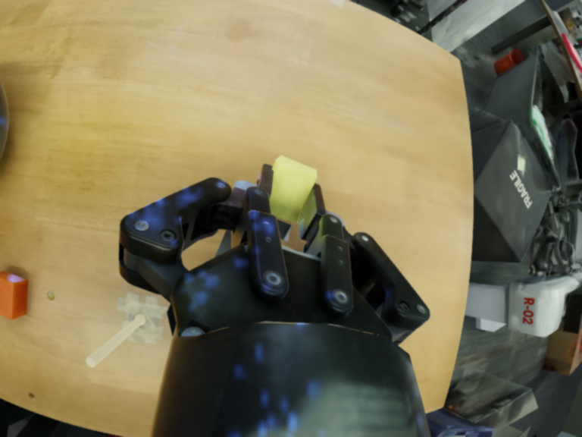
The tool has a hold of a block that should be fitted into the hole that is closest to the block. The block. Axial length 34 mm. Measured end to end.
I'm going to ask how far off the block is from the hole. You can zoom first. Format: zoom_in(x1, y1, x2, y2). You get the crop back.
zoom_in(230, 140, 350, 260)
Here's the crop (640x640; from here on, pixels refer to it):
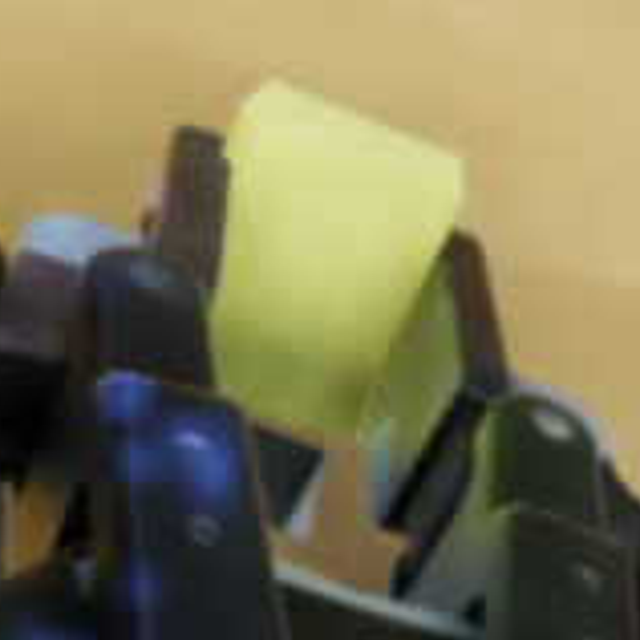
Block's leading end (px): (255, 375)
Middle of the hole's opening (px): (214, 449)
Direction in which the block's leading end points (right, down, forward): [-0.39, 0.87, 0.32]
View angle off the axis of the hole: 68°
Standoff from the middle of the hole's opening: 11.0 mm
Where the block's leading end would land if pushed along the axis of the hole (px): (219, 447)

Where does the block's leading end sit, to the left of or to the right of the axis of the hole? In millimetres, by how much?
0.4 mm right

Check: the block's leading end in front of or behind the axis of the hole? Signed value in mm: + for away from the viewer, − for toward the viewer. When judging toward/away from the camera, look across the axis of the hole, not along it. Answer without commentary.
1.6

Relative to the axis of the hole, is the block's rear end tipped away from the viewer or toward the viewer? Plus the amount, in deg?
1° away

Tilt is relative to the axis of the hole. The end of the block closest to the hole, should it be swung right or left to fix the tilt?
It should be swung left.

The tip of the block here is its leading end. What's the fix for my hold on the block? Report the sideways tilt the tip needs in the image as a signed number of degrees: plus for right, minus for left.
-4°
